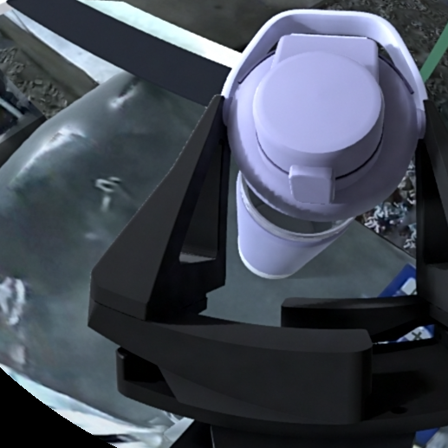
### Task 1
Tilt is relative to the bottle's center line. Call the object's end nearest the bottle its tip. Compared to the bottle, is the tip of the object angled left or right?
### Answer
Right.
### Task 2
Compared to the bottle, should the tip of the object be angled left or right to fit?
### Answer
Left.
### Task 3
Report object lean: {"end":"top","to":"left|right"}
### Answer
{"end":"top","to":"left"}
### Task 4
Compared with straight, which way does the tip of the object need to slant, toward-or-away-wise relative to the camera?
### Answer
Toward the camera
